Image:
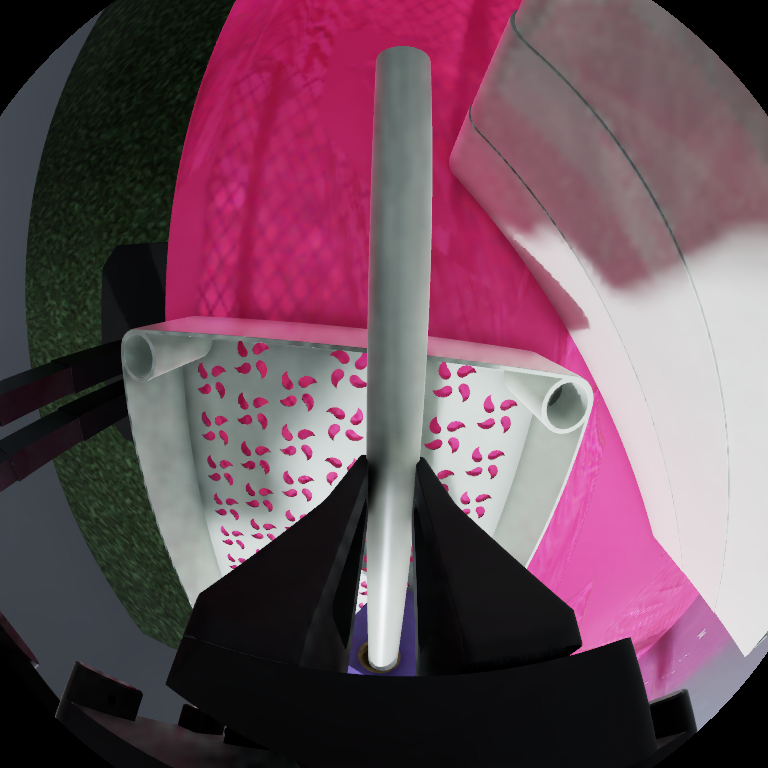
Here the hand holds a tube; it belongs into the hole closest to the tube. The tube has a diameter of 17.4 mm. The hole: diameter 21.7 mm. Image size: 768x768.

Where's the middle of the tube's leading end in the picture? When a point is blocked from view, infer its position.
(382, 659)
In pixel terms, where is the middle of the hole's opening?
(379, 655)
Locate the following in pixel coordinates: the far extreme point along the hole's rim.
(382, 642)
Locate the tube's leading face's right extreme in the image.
(397, 661)
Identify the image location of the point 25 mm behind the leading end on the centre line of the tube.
(383, 642)
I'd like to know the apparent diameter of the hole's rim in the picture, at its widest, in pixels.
35
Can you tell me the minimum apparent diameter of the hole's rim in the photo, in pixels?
28
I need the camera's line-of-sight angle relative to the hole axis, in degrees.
25
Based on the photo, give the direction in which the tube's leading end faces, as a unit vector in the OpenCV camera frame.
[-0.02, 0.96, 0.28]
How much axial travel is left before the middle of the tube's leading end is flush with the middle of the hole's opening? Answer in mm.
1.3 mm
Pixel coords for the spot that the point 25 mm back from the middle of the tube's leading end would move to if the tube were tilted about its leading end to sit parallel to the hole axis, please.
(387, 642)
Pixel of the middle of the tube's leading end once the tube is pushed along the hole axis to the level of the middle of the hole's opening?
(382, 659)
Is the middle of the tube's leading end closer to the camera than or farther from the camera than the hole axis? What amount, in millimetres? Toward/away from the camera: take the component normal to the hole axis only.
2.6 mm closer
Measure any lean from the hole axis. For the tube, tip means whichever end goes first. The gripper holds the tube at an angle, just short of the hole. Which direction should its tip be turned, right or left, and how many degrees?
Left, 5 degrees
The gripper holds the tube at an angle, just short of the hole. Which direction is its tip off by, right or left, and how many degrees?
Right, 5 degrees
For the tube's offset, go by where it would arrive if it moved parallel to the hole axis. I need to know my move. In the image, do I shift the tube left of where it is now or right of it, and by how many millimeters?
Left of it, 2.6 mm
